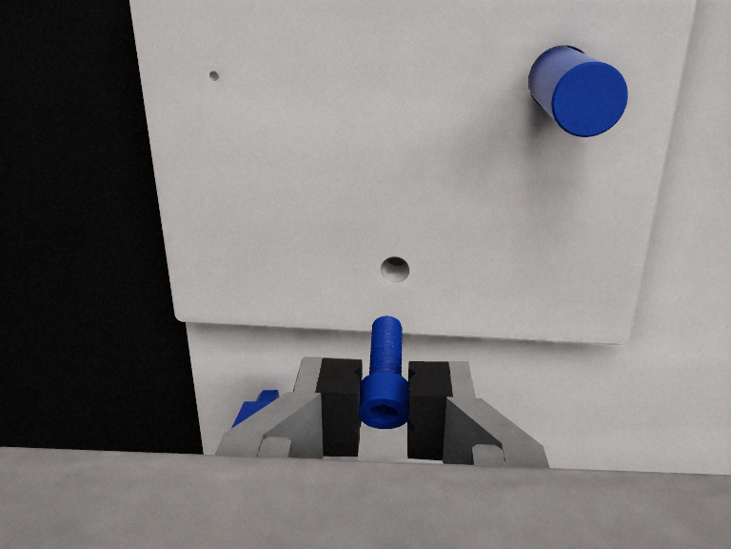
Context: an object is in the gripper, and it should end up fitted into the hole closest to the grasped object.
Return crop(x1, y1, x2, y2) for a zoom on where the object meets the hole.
crop(290, 200, 500, 410)
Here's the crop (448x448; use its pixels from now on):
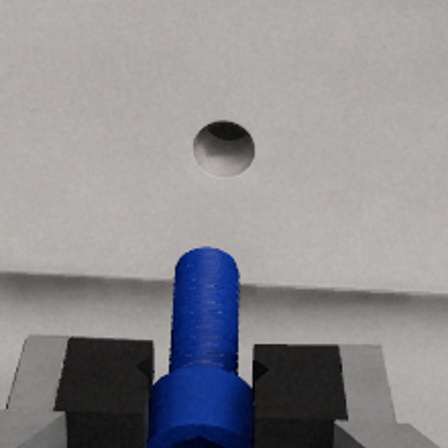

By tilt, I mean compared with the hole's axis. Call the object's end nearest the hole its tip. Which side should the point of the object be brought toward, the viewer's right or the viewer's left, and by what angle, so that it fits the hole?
The viewer's right, 5°

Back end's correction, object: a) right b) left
b
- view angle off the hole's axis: 24 degrees
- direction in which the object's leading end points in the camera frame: [0.05, -0.67, 0.74]
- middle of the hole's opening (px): [223, 150]

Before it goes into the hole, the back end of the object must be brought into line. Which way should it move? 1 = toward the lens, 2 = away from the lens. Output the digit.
1

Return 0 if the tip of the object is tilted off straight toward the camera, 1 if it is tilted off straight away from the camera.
0

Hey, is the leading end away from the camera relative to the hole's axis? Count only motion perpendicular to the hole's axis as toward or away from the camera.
yes
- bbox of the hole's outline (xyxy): [193, 122, 253, 177]
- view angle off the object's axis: 47 degrees
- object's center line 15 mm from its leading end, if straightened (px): [197, 332]
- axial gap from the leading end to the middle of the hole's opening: 33 mm
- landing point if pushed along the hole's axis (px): [224, 160]
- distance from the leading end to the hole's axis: 2 mm
